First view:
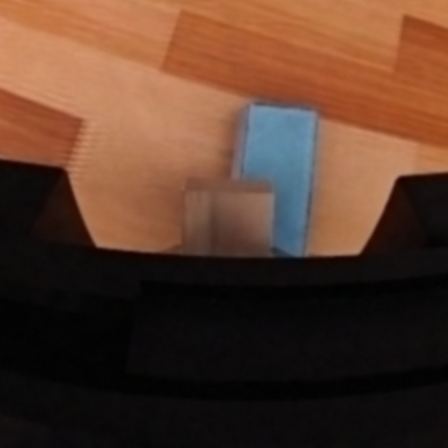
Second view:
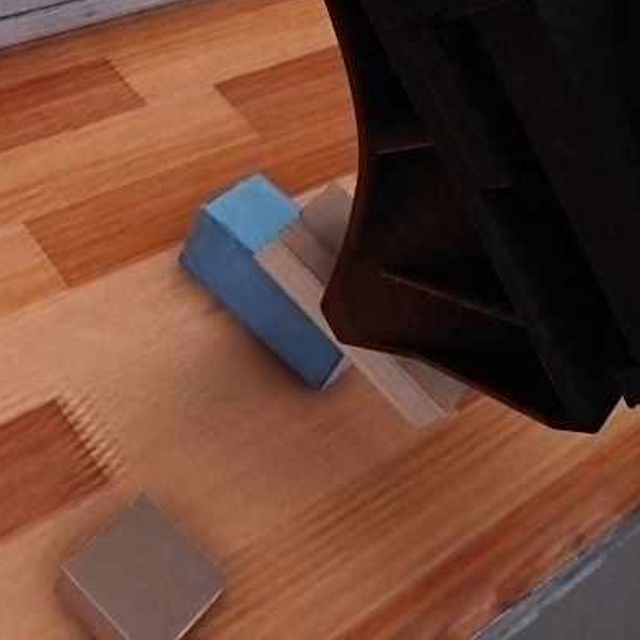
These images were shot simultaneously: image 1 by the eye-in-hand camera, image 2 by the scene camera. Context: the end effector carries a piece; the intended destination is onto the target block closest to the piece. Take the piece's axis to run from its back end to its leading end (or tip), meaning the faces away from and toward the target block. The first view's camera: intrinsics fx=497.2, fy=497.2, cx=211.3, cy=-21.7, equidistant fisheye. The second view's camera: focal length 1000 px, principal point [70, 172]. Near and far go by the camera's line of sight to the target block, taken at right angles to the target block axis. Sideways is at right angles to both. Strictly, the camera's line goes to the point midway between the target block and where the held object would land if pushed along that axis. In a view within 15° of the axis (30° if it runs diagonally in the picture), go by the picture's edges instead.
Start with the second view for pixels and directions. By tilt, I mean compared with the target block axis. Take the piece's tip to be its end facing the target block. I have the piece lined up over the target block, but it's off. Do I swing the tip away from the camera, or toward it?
Toward the camera.
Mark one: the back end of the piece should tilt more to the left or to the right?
left
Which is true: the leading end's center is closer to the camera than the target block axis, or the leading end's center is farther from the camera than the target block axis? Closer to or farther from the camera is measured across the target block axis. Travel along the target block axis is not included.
Closer
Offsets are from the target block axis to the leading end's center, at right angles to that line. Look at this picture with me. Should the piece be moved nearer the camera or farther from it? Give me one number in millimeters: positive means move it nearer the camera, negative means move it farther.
-25 mm
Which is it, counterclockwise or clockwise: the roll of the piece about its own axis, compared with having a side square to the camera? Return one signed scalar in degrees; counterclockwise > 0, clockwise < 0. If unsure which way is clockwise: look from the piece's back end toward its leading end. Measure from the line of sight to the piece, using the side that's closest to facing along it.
12
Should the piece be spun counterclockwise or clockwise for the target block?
Clockwise
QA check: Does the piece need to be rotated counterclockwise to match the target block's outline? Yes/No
No
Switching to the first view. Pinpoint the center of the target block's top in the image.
[277, 183]
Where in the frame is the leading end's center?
[225, 260]
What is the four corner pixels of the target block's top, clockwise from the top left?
[248, 99], [320, 107], [305, 263], [230, 259]
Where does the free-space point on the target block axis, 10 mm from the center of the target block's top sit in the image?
[283, 184]
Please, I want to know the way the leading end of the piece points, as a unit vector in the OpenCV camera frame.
[0.05, 0.11, 0.99]
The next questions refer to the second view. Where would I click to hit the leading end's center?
[360, 310]
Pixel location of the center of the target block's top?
[301, 248]
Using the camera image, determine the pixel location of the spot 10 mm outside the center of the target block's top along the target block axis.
[313, 226]
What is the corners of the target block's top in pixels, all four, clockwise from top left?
[198, 204], [256, 167], [409, 294], [353, 341]
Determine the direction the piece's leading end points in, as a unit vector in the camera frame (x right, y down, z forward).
[-0.26, 0.44, 0.86]
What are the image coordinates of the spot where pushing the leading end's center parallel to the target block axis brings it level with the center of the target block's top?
[339, 341]
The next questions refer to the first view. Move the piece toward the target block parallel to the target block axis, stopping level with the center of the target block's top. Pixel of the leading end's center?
[221, 252]
